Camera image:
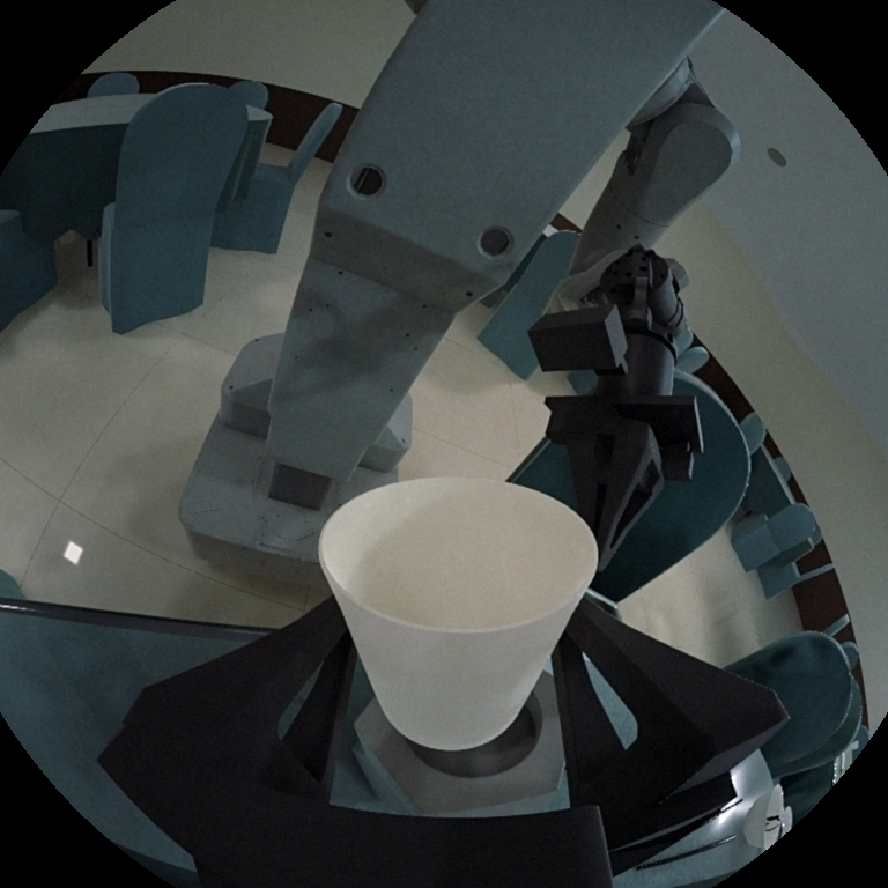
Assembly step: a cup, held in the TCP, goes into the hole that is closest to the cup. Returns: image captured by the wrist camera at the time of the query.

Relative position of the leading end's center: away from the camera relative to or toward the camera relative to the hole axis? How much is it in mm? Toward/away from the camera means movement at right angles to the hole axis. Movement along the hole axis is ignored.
toward, 4.0 mm
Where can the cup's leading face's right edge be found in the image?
[519, 696]
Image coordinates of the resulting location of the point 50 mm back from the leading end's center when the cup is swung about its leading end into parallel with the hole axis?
[455, 597]
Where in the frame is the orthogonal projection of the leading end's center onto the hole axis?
[476, 686]
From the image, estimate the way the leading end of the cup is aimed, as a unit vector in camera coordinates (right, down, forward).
[-0.02, 0.95, 0.30]
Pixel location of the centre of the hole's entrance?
[472, 715]
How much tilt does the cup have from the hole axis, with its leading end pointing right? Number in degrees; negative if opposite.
0
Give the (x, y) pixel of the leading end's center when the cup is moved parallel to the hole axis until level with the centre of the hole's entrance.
[449, 722]
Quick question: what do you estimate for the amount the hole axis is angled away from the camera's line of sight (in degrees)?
29°
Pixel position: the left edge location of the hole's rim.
[401, 708]
